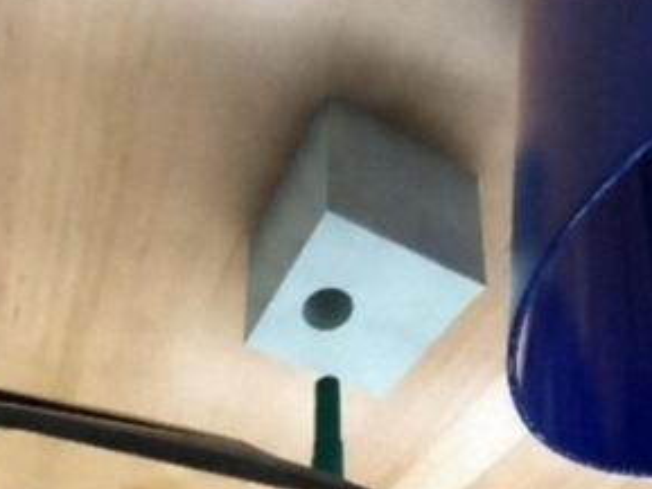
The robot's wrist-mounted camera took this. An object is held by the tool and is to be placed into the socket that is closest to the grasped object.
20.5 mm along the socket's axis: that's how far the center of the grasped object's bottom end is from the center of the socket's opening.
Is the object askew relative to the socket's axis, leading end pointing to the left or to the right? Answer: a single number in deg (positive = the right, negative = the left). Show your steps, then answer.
Leading end at (327, 381)
10 mm back along its center line: (327, 420)
If it were straight, that would be at (327, 415)
The difference has a component of 0.6 px to the right
At about 4.34 px/mm, that's 0.6 / 4.34 = 0.1 mm
Its back end leans asin(0.1 / 10) = 1° that way, so its leading end points to the left
=> -1

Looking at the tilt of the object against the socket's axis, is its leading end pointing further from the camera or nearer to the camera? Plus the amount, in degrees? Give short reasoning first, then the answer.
If it were straight, the object would be seen about 46° from end-on
It's seen about 56° from end-on
Its back end leans 56 - 46 = 10° further from the camera, so its leading end points nearer to the camera
=> 10° nearer

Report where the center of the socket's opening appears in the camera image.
(327, 309)

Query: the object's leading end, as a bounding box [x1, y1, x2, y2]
[314, 373, 340, 389]

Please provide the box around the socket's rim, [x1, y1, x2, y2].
[302, 287, 353, 330]

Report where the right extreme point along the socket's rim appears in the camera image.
(353, 307)

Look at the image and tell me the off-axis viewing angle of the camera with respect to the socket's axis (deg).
42

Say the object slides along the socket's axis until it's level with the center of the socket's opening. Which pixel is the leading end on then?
(327, 315)

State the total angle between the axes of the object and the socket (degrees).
10
